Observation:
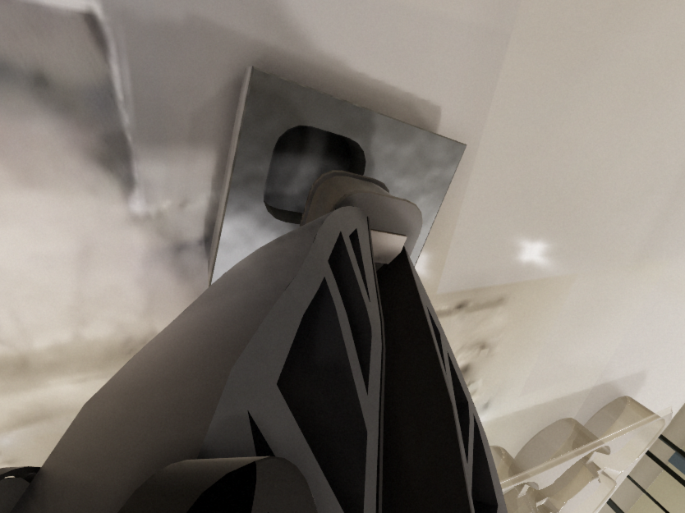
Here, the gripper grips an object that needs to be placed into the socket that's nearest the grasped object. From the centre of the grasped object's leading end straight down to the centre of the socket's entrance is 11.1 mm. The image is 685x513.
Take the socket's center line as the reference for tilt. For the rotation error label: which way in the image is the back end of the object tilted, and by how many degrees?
Left, 3°
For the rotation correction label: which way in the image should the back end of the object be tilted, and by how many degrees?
Right, 3°
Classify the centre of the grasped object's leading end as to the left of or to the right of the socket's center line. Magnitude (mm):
Right, 5.5 mm
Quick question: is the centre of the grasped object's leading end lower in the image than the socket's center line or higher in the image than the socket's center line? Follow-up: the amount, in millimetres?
Lower, 8.6 mm
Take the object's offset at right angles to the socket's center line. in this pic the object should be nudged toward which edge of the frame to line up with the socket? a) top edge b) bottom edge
a
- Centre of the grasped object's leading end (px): [345, 215]
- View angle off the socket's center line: 24°
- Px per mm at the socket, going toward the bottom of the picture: 3.0
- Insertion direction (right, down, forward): [-0.36, -0.40, 0.84]
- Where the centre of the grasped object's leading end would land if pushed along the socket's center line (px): [332, 203]
